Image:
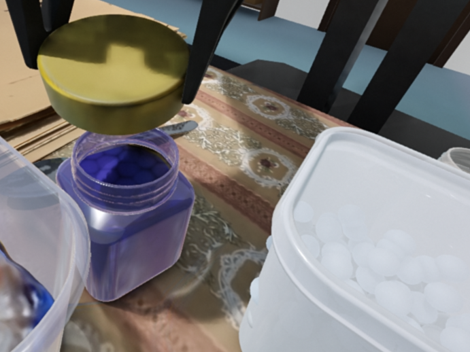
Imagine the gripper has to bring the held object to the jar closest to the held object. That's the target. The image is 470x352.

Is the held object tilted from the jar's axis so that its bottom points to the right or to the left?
Right
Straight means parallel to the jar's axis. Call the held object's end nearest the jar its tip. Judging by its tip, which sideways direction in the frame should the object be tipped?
Left
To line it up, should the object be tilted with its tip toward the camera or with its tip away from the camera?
Tilt it 13.8° with its tip toward the camera.
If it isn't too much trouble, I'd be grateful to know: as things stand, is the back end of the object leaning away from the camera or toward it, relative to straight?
Toward
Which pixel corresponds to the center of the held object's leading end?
[121, 83]
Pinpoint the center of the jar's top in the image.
[128, 149]
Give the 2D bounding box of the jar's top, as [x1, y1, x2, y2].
[72, 120, 178, 188]
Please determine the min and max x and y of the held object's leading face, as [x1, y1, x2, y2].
[47, 43, 188, 135]
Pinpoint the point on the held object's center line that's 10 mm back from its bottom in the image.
[119, 63]
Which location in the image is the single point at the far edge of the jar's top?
[128, 119]
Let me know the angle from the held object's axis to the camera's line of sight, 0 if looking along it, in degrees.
49.1
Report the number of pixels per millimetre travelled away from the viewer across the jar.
1.3
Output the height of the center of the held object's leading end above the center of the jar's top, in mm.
36.5
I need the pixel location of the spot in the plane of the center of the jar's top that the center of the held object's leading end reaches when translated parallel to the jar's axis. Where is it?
[119, 149]
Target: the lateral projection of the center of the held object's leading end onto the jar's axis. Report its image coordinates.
[131, 83]
